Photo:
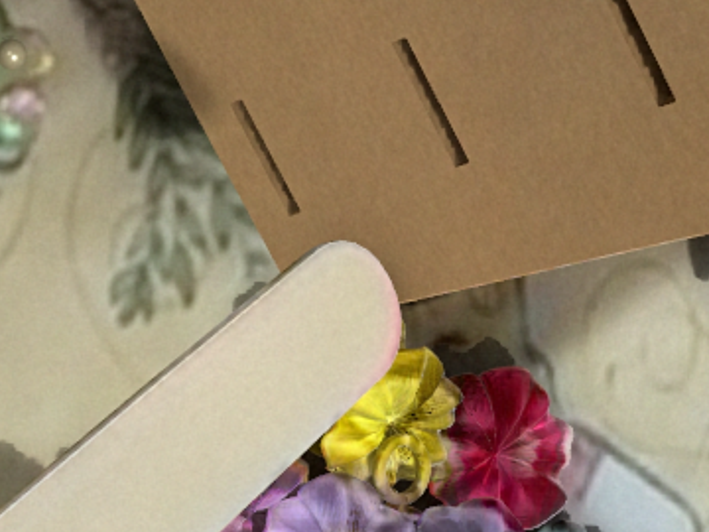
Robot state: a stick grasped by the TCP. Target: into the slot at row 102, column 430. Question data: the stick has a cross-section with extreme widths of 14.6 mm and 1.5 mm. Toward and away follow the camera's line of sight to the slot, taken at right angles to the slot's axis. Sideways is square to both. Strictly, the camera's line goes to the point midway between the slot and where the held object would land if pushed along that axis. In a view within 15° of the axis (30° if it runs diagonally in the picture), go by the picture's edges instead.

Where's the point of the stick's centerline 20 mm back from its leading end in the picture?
[268, 382]
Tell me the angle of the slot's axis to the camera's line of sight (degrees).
41.6
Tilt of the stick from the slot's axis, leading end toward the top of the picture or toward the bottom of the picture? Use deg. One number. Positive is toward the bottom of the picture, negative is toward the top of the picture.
0.2
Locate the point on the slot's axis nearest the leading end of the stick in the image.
[334, 178]
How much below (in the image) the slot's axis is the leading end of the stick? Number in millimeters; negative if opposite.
10.9
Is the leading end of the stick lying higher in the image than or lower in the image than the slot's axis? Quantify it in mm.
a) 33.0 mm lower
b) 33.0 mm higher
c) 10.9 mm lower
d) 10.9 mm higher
c
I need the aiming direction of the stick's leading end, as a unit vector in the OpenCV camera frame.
[0.60, -0.42, 0.68]
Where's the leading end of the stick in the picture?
[385, 279]
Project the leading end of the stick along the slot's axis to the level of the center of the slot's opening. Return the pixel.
[477, 197]
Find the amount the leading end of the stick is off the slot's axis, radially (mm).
11.6
